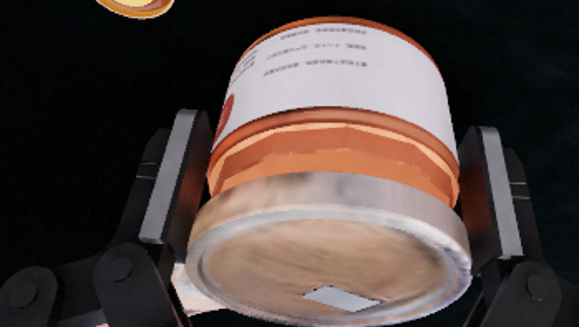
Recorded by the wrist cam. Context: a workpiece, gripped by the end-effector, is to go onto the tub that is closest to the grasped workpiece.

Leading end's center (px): [329, 247]
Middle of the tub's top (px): [332, 220]
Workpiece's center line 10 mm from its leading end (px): [328, 279]
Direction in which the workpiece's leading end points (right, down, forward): [0.02, -0.69, 0.73]
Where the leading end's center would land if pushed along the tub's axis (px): [330, 226]
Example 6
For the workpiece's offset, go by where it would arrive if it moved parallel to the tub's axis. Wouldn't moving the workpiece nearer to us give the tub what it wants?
Yes
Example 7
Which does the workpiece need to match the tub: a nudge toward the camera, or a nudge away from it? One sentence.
It needs a nudge toward the camera.
